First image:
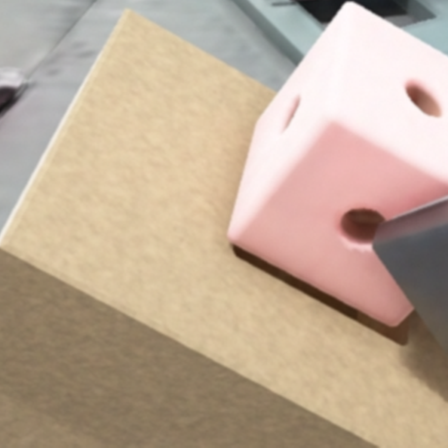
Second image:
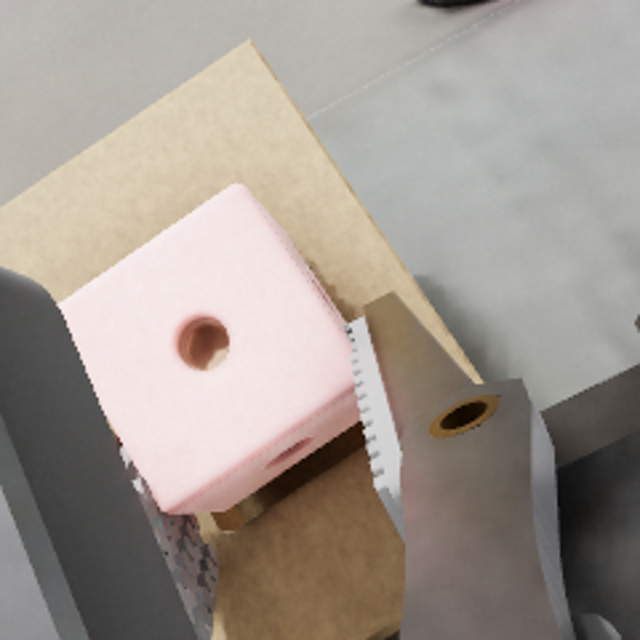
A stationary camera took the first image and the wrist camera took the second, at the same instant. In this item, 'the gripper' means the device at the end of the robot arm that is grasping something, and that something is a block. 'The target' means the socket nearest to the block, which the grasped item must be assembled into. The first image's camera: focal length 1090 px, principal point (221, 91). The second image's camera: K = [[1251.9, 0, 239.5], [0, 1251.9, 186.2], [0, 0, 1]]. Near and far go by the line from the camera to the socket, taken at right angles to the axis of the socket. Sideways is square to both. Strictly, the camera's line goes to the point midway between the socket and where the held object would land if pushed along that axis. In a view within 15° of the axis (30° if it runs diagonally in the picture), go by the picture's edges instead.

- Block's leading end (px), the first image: (320, 221)
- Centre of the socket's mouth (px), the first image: (332, 232)
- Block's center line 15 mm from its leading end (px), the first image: (371, 162)
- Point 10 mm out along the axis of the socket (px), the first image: (366, 194)
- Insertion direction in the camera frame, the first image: [-0.46, 0.66, 0.59]
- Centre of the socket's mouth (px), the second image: (258, 385)
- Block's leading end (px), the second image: (252, 367)
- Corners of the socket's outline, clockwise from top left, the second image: (119, 353), (291, 239), (407, 418), (223, 537)
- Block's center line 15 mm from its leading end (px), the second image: (228, 356)
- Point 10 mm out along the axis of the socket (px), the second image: (242, 378)
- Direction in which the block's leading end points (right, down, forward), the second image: [0.21, 0.24, 0.95]
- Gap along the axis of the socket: 0.3 mm
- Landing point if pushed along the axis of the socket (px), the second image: (252, 367)
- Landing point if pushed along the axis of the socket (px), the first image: (319, 222)
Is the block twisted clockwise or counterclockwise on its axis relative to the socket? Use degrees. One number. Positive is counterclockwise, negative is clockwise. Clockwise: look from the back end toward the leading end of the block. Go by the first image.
1.1
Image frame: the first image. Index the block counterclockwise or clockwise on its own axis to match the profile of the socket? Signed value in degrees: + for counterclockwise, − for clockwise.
-1.1
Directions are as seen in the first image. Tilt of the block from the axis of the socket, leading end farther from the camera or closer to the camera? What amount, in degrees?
0.6 deg closer
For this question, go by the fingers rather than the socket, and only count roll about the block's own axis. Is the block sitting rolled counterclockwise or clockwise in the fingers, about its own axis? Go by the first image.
Counterclockwise
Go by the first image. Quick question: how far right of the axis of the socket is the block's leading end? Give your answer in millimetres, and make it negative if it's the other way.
-2.6
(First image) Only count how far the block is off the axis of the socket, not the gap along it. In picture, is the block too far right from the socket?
No
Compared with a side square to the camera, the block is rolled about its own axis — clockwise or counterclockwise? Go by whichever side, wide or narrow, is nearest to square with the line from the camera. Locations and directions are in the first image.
Counterclockwise
